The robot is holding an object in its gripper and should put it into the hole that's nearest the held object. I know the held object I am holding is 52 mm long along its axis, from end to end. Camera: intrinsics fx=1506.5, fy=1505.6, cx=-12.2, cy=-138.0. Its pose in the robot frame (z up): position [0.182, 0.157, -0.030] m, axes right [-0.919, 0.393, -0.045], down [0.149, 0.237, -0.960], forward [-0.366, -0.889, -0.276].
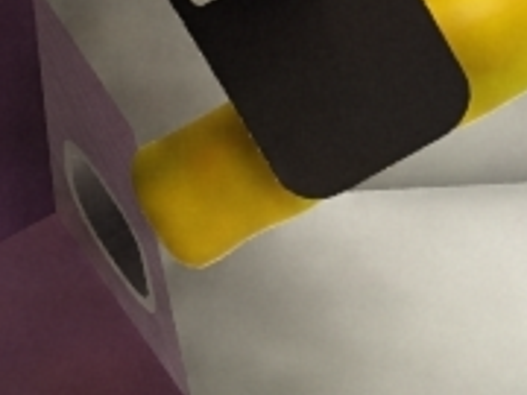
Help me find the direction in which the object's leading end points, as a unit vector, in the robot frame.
[0.81, -0.34, -0.48]
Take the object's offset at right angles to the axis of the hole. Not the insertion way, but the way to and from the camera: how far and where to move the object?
7.7 mm farther from the camera
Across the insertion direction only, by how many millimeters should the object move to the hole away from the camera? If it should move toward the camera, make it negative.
+7.7 mm
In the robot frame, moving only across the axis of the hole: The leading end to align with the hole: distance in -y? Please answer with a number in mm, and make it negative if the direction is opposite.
6.4
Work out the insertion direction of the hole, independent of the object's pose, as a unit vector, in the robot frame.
[0.80, -0.36, -0.49]
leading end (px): (151, 217)
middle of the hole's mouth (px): (110, 224)
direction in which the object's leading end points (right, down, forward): [-0.85, 0.50, 0.14]
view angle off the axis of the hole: 78°
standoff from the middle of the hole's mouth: 6.1 mm
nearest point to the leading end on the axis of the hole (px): (155, 200)
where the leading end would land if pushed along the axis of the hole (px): (103, 242)
